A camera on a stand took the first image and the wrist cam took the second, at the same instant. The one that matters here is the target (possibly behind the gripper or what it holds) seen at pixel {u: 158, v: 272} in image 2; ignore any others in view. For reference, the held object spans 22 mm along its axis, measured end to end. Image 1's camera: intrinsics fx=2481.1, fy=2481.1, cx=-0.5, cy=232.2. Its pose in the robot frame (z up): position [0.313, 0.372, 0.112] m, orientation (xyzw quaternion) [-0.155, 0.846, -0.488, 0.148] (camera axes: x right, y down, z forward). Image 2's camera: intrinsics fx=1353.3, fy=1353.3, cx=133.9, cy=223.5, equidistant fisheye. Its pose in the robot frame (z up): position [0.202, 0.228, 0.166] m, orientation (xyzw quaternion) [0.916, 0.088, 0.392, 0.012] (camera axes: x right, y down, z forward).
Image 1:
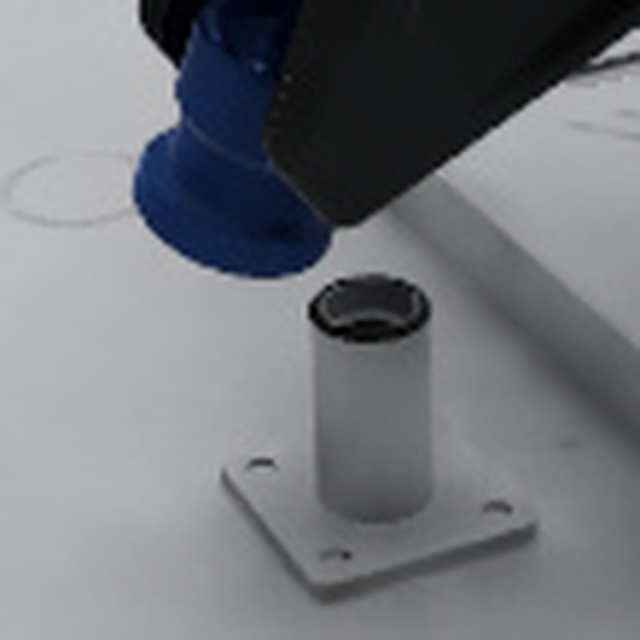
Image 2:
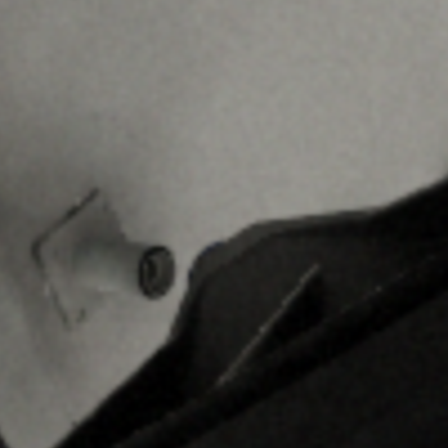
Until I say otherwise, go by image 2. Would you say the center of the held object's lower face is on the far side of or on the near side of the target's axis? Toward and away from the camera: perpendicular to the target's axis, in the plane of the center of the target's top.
Far side
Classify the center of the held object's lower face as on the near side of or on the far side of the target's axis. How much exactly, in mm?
Far side, 10 mm
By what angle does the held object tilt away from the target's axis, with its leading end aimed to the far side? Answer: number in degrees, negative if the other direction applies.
21
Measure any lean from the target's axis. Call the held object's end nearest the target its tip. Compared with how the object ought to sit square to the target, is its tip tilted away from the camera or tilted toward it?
Away from the camera
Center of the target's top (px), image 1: (369, 303)
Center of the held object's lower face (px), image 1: (228, 218)
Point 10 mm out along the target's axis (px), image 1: (365, 174)
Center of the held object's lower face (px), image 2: (225, 284)
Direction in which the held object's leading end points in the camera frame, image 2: [-0.43, -0.06, 0.90]
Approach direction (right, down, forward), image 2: [-0.72, -0.09, 0.69]
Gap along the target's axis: 5 mm
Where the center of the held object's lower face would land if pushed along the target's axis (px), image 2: (199, 280)
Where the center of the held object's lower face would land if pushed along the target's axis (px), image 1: (232, 285)
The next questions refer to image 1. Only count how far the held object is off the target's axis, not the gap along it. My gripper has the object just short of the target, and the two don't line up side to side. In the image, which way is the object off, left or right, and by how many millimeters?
Left, 9 mm
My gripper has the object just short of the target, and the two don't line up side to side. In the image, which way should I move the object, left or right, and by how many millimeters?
Right, 9 mm
